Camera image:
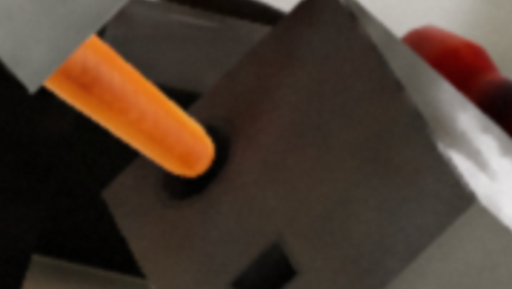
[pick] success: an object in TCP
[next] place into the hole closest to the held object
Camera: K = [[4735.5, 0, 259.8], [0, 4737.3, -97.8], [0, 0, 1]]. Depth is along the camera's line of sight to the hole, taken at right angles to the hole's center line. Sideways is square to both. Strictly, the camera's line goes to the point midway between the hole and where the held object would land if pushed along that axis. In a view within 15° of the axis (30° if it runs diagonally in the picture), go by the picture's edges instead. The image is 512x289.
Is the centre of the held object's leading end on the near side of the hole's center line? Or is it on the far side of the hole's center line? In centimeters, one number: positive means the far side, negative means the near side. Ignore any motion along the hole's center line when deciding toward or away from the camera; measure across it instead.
-0.40

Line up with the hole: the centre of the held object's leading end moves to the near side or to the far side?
Far side

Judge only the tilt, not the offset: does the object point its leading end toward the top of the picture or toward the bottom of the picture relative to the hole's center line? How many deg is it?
Up, 1.8 deg

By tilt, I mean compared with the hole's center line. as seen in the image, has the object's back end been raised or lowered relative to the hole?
it's been lowered.

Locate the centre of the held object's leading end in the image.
(199, 159)

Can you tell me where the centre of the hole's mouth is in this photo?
(196, 162)

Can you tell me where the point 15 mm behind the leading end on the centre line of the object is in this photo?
(126, 103)

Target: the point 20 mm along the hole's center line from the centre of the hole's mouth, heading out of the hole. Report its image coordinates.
(97, 80)

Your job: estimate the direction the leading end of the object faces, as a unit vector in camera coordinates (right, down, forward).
[0.62, 0.51, 0.60]

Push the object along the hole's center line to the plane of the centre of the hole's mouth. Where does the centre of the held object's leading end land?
(211, 170)

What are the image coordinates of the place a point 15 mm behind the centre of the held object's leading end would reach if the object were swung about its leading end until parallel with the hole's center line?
(125, 97)
